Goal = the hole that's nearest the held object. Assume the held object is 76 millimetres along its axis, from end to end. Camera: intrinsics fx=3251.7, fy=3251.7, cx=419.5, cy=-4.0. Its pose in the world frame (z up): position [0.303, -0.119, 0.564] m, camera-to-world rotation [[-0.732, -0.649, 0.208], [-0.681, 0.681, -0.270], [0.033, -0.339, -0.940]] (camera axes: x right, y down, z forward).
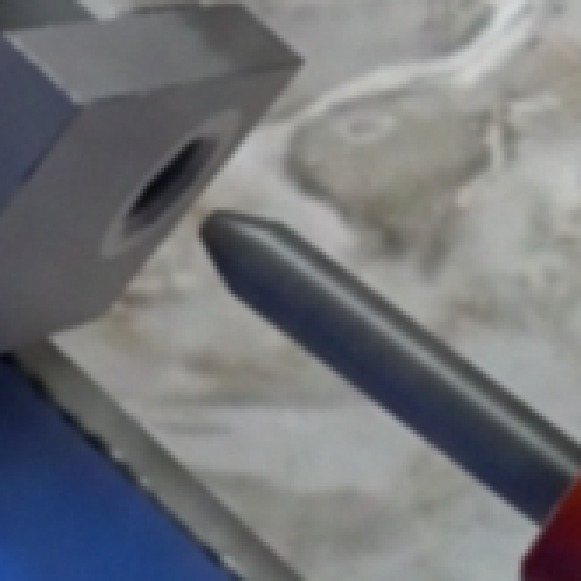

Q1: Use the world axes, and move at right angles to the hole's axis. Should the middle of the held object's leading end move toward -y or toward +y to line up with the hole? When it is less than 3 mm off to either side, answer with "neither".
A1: neither

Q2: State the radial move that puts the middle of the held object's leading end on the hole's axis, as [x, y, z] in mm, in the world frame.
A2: [0.0, -0.4, -1.0]

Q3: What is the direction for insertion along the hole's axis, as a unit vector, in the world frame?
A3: [1.00, 0.00, 0.00]

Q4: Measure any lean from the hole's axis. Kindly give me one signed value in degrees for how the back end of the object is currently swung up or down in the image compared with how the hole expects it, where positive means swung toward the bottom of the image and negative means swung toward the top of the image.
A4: -6°

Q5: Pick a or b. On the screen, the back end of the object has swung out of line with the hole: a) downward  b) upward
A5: b

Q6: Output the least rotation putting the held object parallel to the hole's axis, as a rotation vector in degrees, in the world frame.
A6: [0, -3, -5]

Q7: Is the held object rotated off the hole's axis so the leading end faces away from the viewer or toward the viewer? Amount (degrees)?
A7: away, 2°

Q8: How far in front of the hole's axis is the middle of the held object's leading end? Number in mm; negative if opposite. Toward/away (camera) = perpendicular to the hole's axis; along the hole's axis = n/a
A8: 1.0

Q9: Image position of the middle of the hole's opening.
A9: (170, 183)

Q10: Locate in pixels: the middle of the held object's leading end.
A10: (207, 221)

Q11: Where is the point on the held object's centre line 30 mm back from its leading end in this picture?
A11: (507, 446)

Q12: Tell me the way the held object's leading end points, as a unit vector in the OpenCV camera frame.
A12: [-0.79, -0.57, 0.23]

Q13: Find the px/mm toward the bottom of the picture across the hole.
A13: 12.5

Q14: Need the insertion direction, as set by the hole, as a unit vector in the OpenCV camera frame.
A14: [-0.73, -0.65, 0.21]

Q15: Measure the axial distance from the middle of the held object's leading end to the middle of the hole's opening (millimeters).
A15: 4.6 mm

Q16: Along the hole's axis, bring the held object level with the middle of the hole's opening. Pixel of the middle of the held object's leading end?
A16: (166, 183)
